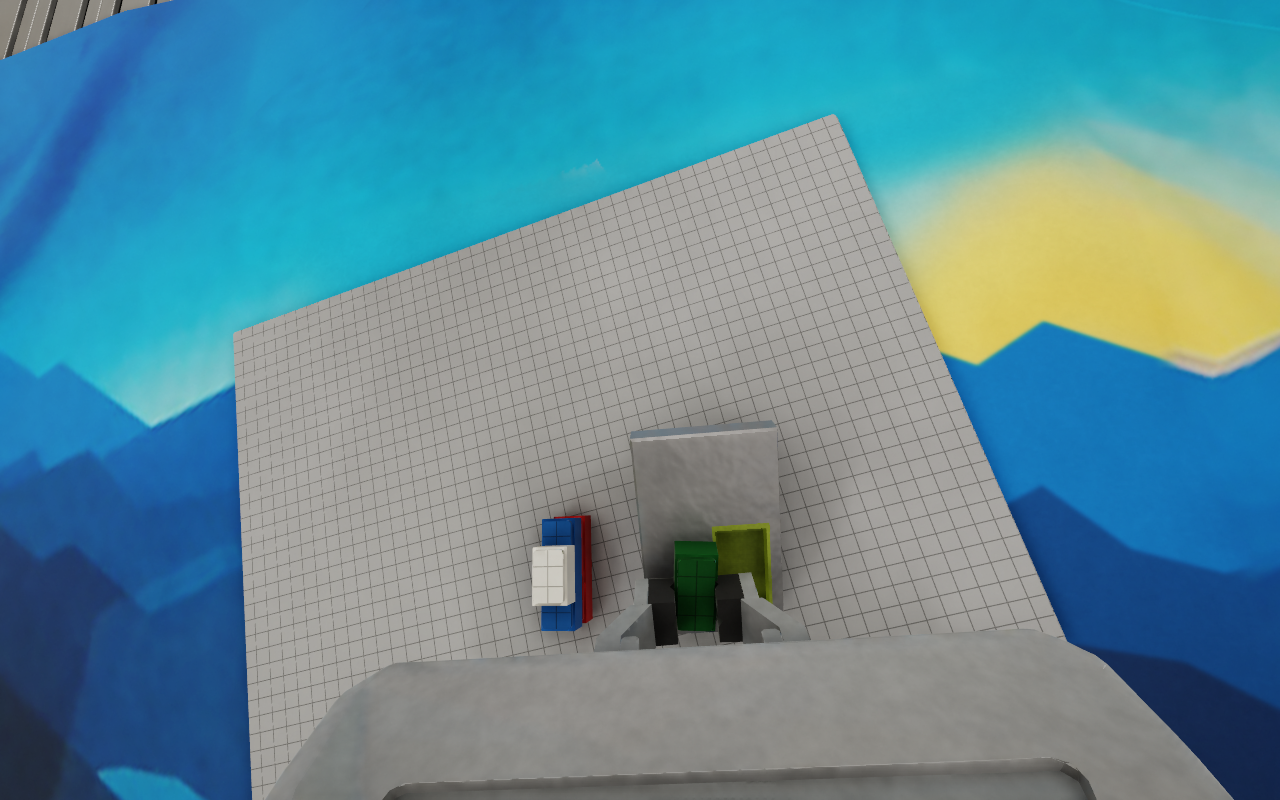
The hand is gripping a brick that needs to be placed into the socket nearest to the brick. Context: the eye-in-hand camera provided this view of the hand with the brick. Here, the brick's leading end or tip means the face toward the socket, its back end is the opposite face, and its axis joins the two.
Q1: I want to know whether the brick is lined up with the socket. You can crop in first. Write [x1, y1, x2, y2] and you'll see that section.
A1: [580, 450, 810, 680]
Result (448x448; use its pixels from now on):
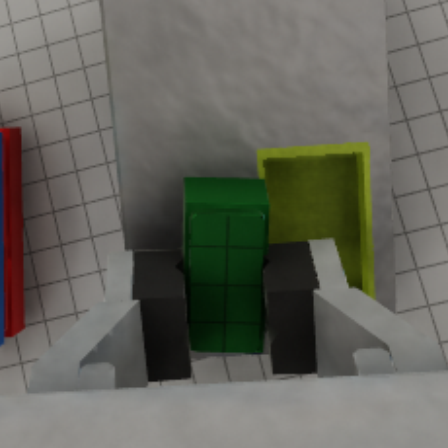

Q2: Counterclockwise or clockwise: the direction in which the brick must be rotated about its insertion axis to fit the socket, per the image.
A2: counterclockwise

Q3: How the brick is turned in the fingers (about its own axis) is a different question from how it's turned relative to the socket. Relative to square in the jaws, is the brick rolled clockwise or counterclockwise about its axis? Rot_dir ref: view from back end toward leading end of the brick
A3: clockwise

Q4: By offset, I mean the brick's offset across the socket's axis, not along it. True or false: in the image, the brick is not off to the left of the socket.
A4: False

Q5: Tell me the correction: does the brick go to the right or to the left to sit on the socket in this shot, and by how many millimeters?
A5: To the right, 19.1 millimeters

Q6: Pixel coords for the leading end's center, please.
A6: (221, 250)

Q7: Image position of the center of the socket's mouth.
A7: (317, 236)

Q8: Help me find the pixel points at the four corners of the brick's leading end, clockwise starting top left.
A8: (183, 176), (264, 178), (258, 321), (180, 319)

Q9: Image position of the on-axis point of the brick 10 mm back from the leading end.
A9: (225, 280)

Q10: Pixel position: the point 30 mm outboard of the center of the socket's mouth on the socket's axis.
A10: (345, 335)

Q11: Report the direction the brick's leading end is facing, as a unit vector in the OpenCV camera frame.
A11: [0.04, -0.22, 0.97]

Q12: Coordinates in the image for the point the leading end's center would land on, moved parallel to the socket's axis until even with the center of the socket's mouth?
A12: (221, 246)

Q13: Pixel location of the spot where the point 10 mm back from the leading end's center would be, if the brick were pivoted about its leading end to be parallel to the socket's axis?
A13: (225, 280)

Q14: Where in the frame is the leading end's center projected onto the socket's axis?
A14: (318, 240)
